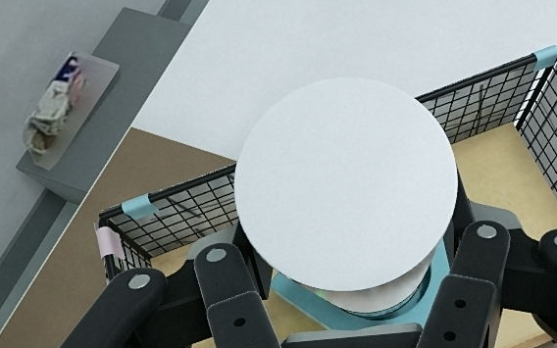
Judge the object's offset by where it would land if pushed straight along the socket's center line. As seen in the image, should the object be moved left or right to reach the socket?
Right
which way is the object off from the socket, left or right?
left
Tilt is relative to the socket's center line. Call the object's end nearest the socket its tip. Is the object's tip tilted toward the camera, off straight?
No.
